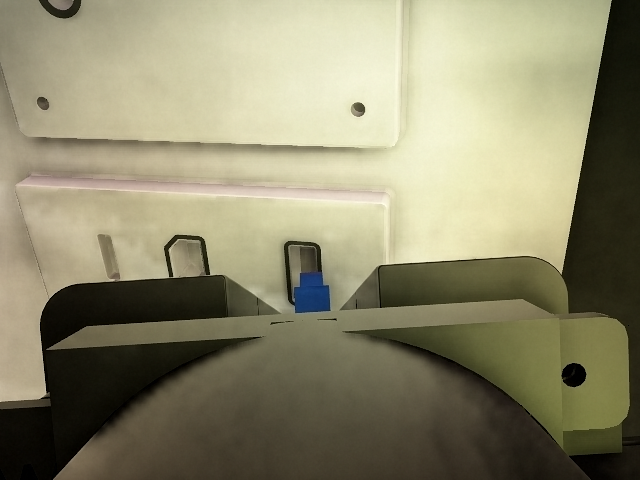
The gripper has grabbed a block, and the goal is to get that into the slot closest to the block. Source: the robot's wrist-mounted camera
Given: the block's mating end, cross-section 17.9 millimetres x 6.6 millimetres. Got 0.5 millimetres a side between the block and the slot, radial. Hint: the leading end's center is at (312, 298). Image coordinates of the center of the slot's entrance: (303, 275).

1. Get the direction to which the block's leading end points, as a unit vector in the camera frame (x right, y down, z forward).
[-0.04, -0.47, 0.88]

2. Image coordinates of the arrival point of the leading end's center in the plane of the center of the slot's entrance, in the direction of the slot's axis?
(315, 289)

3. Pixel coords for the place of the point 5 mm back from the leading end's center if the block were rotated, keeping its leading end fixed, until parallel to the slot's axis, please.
(308, 307)

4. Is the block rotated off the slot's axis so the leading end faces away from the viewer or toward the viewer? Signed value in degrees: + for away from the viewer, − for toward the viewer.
+5

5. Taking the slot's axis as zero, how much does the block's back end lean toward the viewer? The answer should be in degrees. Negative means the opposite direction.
+5

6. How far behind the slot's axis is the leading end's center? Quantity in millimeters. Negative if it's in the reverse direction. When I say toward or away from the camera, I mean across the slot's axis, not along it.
+3

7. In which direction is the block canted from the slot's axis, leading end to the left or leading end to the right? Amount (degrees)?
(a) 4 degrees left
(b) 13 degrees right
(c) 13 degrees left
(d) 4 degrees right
c

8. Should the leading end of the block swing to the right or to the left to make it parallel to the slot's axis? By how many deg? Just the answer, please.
Right, 13 degrees
